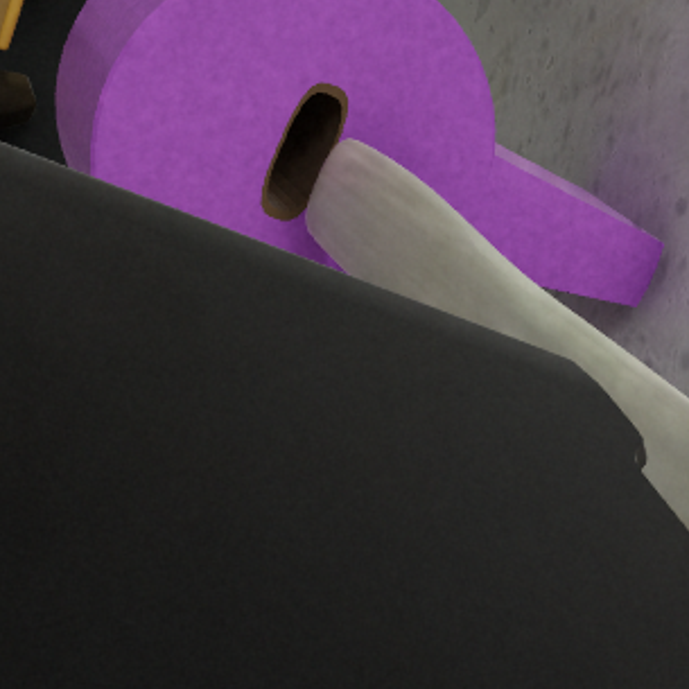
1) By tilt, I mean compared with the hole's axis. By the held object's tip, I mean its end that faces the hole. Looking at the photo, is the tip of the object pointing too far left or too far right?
It's pointing too far left.
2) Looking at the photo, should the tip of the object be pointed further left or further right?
It should be pointed further right.
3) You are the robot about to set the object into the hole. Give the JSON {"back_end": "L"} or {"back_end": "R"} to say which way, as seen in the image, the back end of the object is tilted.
{"back_end": "R"}
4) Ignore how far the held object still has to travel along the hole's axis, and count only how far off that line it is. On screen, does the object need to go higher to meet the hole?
Yes
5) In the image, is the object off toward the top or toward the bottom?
Bottom
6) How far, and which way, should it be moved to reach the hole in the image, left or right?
1 mm left
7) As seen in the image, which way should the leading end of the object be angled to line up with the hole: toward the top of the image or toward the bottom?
bottom
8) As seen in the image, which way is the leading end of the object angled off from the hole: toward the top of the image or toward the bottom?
top
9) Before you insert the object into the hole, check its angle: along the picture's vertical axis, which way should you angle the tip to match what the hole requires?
Down
